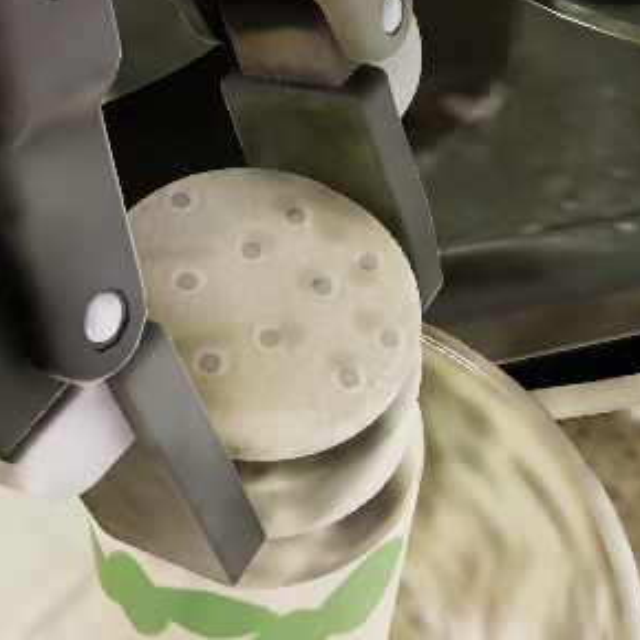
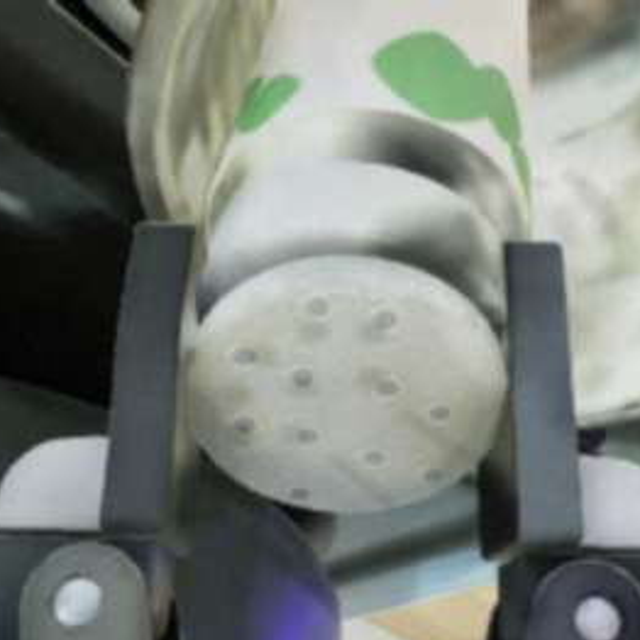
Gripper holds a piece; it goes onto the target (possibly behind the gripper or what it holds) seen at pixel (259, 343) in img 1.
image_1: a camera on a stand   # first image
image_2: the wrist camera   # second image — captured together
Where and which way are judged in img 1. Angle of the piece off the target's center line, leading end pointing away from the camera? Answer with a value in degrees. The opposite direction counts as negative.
11
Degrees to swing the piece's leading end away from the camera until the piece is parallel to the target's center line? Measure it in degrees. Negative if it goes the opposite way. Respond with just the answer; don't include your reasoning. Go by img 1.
-11
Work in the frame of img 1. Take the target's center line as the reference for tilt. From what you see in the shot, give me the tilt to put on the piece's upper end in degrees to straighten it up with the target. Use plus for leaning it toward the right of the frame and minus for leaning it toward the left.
-7°
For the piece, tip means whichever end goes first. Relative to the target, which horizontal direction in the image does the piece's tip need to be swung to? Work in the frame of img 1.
Right
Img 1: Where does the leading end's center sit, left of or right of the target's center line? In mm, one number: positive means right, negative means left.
0
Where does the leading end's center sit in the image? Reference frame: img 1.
(257, 315)
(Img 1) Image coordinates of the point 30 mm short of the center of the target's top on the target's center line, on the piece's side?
(263, 157)
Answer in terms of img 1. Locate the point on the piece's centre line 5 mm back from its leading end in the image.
(262, 293)
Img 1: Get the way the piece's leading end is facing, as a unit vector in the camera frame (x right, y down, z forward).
[-0.24, 0.57, 0.78]
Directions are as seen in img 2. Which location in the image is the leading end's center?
(345, 383)
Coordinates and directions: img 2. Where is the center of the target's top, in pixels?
(351, 351)
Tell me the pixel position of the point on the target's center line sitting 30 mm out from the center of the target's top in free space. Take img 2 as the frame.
(319, 572)
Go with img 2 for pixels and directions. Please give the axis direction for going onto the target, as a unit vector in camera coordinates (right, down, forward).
[0.11, -0.77, 0.63]
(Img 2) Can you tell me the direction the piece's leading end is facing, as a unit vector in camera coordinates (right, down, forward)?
[0.01, -0.64, 0.77]
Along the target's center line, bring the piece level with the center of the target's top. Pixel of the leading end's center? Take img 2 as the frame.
(350, 353)
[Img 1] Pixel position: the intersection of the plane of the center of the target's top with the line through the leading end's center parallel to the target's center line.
(256, 341)
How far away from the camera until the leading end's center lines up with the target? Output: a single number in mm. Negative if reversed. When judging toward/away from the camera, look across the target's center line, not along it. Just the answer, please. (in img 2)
0
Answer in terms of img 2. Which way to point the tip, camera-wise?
Toward the camera.
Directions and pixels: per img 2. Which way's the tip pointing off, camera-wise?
Away from the camera.
